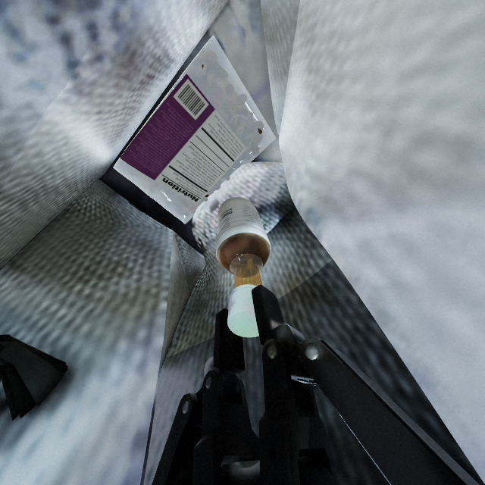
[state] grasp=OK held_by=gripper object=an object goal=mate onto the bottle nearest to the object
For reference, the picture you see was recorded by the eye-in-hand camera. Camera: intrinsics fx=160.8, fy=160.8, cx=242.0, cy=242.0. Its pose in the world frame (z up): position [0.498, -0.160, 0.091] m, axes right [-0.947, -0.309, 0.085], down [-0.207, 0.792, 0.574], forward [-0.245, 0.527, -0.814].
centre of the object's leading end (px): (248, 298)
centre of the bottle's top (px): (250, 292)
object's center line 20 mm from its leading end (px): (248, 320)
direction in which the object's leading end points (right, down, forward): [0.00, -0.50, 0.87]
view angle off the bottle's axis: 52.8°
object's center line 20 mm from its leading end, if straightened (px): (251, 321)
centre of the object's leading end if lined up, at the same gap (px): (251, 300)
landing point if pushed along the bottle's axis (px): (246, 289)
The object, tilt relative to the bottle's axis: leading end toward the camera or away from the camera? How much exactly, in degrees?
away, 5.8°
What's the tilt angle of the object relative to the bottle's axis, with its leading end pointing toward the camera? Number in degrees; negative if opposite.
-5.8
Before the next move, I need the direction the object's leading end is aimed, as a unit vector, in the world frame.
[-0.11, 0.06, -0.99]
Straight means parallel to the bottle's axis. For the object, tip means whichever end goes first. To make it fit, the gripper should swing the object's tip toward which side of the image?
Left
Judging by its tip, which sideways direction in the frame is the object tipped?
Right
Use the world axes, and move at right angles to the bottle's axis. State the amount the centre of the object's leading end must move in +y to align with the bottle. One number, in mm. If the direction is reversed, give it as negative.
3
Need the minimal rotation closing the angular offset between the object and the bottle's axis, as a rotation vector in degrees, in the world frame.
[-3, -6, 0]
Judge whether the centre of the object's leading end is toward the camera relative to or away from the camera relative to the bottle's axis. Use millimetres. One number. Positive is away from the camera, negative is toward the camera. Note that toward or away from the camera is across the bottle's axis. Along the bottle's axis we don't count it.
-4
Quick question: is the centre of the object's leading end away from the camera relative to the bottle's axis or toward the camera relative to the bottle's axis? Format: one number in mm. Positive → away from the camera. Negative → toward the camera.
-4
